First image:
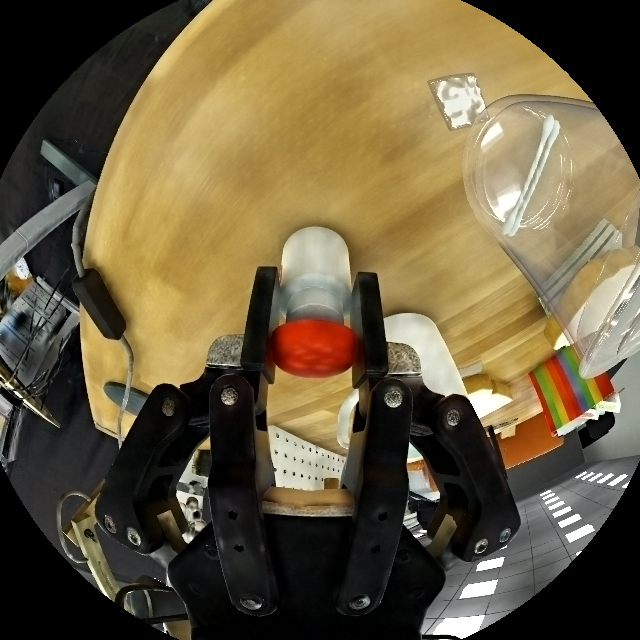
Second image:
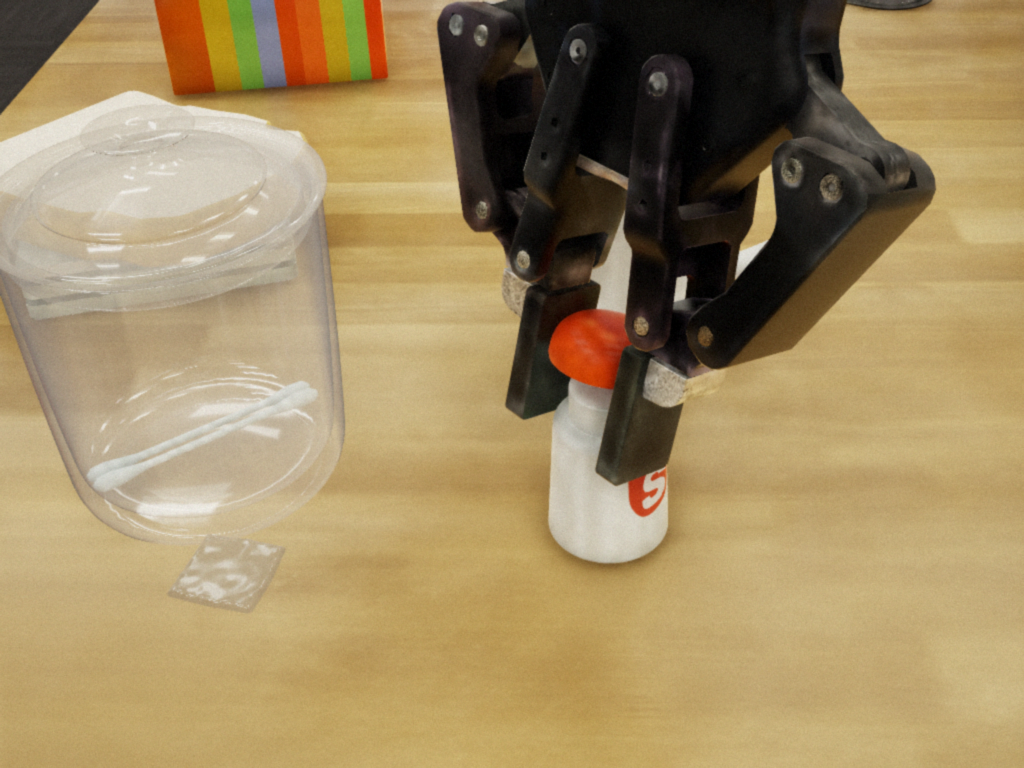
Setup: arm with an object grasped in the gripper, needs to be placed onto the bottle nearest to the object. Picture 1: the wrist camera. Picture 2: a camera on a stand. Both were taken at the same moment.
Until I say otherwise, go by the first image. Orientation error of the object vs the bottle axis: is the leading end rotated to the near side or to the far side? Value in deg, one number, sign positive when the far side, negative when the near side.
-13.7
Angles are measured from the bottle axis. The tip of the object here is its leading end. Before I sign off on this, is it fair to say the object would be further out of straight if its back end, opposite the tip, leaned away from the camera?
Yes
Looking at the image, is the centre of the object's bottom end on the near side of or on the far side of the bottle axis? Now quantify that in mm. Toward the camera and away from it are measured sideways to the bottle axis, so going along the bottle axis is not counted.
2 mm to the near side
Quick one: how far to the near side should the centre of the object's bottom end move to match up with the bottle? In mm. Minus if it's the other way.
-2
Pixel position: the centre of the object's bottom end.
(314,339)
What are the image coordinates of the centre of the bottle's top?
(314,326)
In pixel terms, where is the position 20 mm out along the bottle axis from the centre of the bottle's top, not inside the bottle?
(314,372)
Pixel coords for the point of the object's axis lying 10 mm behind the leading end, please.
(313,367)
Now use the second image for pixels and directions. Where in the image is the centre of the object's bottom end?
(604,363)
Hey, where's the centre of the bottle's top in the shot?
(609,384)
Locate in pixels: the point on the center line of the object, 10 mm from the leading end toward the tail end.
(611,328)
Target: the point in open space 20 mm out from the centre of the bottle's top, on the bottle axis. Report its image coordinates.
(610,322)
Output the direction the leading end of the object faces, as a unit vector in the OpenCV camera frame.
[-0.15, 0.87, 0.47]
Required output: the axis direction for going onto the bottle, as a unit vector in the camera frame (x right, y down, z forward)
[0.04, 0.80, 0.60]
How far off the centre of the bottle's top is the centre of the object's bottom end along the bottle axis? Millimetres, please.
8 mm
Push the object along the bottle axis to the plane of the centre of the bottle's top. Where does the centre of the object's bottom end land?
(603,388)
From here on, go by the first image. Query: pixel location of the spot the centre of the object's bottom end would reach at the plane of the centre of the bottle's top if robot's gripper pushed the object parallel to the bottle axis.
(314,322)
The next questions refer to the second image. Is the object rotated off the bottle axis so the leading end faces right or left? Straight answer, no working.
left
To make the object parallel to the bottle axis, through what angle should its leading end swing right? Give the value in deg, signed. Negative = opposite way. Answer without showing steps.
10.1
